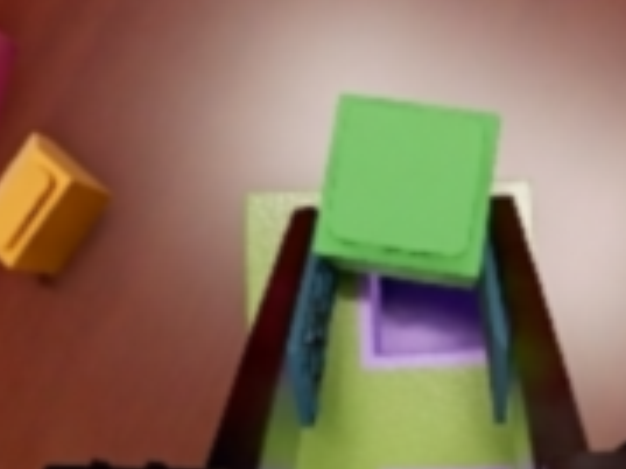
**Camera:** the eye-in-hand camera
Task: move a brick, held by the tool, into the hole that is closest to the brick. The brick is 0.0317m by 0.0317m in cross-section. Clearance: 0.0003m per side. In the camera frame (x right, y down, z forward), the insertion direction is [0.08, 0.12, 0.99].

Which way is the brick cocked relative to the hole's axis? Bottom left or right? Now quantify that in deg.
0 deg

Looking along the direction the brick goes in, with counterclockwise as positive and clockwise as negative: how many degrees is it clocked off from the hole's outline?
-11°

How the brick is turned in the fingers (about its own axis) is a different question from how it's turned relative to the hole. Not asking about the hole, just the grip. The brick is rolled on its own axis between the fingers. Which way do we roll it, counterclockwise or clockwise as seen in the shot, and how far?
Counterclockwise, 12°

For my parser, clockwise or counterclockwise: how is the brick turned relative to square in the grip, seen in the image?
clockwise

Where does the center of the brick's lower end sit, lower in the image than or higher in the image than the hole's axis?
higher

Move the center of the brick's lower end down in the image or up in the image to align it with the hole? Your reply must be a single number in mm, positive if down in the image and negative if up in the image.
17.0

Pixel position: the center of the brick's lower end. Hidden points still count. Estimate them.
[415, 213]

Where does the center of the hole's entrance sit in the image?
[438, 285]

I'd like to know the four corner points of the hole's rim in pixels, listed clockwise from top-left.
[368, 220], [503, 214], [510, 350], [373, 356]

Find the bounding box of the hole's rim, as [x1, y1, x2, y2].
[368, 214, 510, 356]

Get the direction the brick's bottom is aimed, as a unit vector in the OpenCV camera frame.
[0.08, 0.13, 0.99]

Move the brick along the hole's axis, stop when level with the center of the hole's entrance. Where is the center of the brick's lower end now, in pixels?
[416, 213]
